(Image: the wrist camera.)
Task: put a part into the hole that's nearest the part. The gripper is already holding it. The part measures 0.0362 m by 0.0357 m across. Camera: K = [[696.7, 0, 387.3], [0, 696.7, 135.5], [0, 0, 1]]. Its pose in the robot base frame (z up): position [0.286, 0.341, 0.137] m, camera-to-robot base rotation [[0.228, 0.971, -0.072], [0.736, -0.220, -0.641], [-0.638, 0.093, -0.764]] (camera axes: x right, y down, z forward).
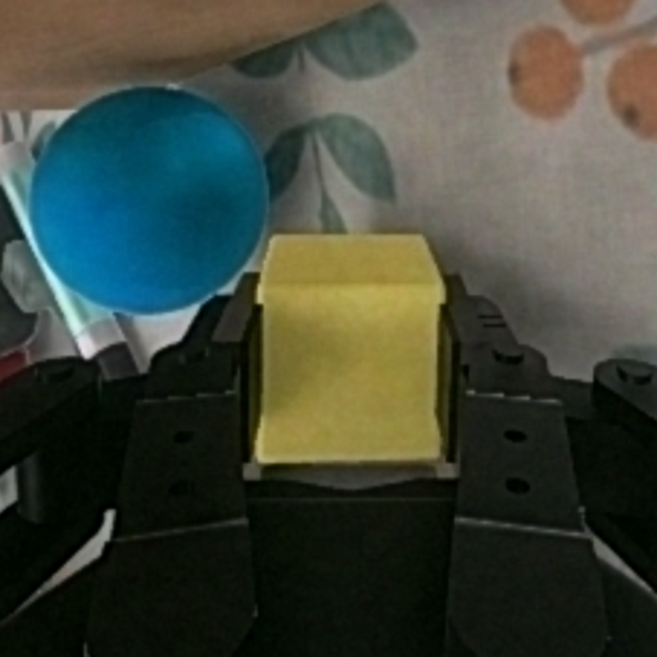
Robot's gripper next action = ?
Roll the part 2.2° clockwise, as seen from its back end. Shift the part 17.0 mm toward the viewer. Then slide it straight in.
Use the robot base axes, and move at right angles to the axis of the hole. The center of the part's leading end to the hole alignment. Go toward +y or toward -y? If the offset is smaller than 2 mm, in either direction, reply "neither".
+y
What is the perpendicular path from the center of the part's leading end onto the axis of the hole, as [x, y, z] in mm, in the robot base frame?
[3.9, 11.2, 12.2]
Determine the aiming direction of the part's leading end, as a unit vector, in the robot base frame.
[0.95, -0.32, 0.00]
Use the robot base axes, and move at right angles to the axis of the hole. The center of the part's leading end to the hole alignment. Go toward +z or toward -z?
+z
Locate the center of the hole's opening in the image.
(348, 523)
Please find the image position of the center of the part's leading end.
(347, 415)
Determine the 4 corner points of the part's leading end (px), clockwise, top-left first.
(271, 377), (419, 375), (441, 461), (255, 466)
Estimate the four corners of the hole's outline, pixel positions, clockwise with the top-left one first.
(262, 464), (434, 464), (458, 599), (232, 601)
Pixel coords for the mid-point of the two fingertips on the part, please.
(350, 326)
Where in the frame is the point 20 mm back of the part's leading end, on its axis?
(349, 328)
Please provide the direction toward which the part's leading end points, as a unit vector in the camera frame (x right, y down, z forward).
[-0.02, 0.99, 0.14]
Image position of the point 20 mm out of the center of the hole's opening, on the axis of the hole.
(349, 429)
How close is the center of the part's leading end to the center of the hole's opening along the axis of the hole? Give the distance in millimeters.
13.0 mm
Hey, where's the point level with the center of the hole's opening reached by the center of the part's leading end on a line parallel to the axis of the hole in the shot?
(346, 470)
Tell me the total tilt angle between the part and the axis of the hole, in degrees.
0.4
